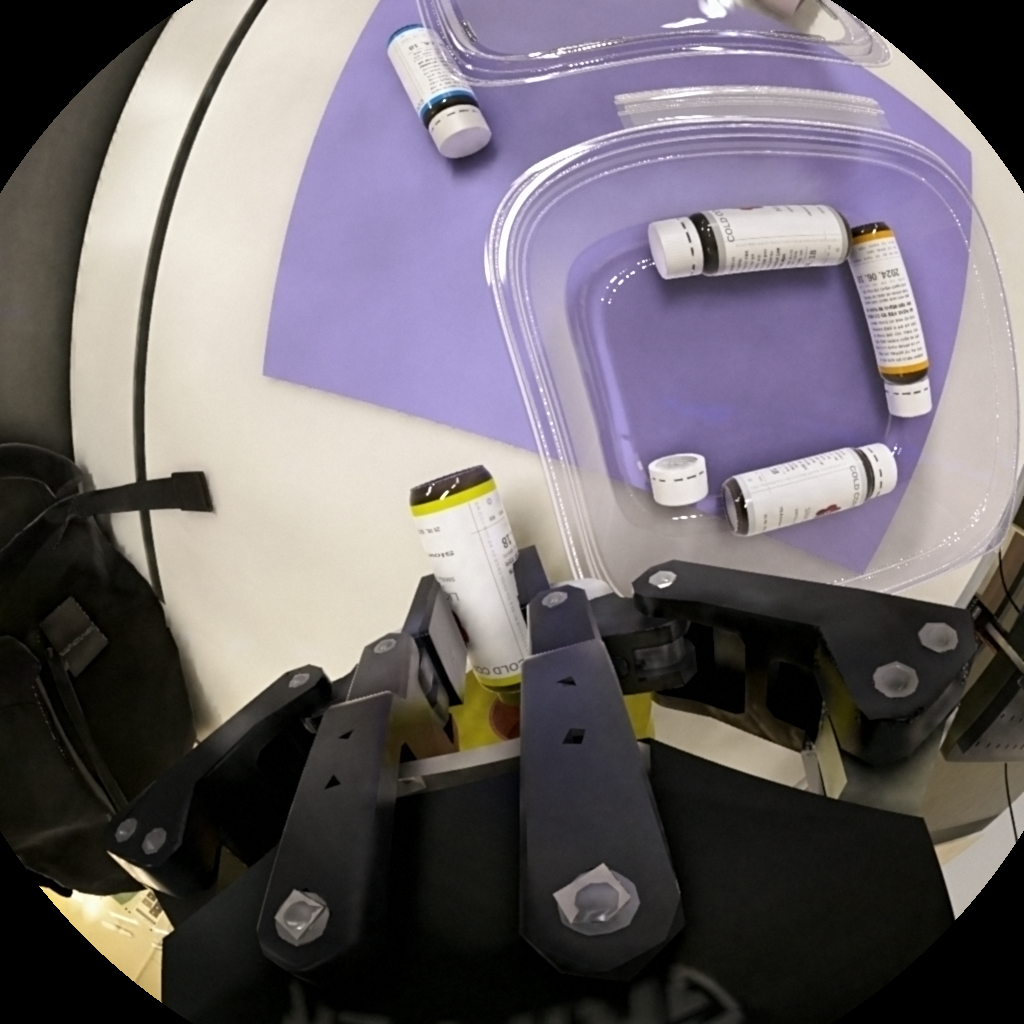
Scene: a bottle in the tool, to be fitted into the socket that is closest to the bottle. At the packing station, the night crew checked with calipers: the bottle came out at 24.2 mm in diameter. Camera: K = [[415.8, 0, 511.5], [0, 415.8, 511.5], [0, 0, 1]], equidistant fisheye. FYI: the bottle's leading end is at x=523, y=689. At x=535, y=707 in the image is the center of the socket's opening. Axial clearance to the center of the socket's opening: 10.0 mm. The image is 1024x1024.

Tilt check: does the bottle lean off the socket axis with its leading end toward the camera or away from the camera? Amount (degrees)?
Toward, 8°
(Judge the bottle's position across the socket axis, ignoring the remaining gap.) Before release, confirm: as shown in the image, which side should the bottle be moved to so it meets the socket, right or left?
Right
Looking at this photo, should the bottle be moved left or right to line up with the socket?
It should be moved right.
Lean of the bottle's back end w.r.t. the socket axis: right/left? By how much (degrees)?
Left, 1°
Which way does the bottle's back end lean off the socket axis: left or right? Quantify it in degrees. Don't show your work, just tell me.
Left, 1°
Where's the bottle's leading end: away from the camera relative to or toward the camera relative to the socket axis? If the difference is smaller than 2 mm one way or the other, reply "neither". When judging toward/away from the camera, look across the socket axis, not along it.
neither
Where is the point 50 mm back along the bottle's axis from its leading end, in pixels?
x=470, y=545
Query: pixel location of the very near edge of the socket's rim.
x=547, y=738
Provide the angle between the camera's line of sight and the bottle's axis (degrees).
56°
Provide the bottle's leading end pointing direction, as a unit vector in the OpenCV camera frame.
[0.30, 0.94, 0.18]
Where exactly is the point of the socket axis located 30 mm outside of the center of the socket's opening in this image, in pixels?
x=511, y=639
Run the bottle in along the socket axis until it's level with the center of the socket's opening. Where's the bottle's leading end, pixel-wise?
x=530, y=709
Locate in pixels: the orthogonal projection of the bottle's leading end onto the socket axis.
x=528, y=687
